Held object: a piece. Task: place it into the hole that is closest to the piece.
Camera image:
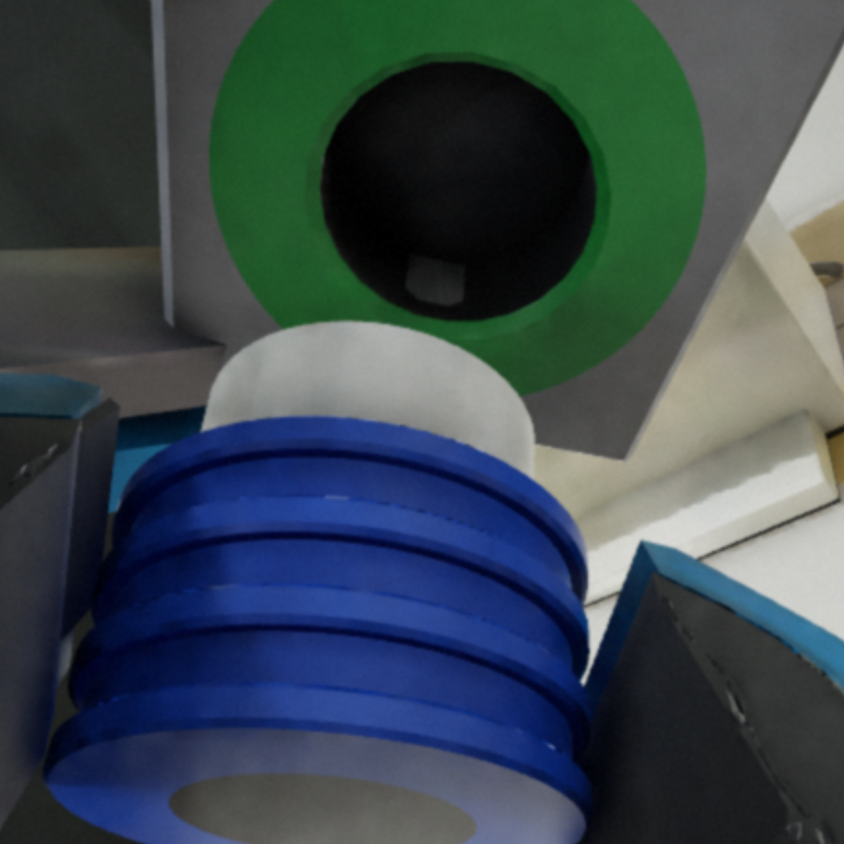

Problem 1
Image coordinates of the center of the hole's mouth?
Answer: (456, 213)

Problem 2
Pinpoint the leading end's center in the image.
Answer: (374, 433)

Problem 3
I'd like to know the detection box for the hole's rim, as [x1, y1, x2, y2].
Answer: [311, 60, 600, 332]

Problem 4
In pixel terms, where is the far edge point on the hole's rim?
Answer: (444, 332)

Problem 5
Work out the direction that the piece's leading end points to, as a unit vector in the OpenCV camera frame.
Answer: [0.04, -0.87, 0.49]

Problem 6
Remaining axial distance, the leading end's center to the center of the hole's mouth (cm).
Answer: 3.41 cm

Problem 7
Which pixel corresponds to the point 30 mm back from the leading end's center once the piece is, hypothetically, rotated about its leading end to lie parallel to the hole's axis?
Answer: (346, 693)

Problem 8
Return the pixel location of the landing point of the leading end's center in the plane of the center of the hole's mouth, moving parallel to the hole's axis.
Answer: (395, 239)

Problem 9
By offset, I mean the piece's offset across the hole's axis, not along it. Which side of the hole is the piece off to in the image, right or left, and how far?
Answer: Left, 7.2 mm

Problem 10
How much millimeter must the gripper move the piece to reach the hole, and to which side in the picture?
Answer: 7.2 mm to the right

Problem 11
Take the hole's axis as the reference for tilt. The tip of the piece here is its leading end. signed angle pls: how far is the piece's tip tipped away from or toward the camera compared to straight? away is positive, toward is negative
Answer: -7.9°

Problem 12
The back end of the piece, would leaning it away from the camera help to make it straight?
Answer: No

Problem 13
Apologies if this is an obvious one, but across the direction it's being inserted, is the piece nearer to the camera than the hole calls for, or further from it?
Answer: further

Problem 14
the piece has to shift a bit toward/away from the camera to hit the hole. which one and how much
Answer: toward, 4.3 mm

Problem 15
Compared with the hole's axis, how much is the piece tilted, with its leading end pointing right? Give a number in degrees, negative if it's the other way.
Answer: +1.3

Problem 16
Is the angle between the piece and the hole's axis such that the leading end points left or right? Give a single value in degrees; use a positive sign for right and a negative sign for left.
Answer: +1.3
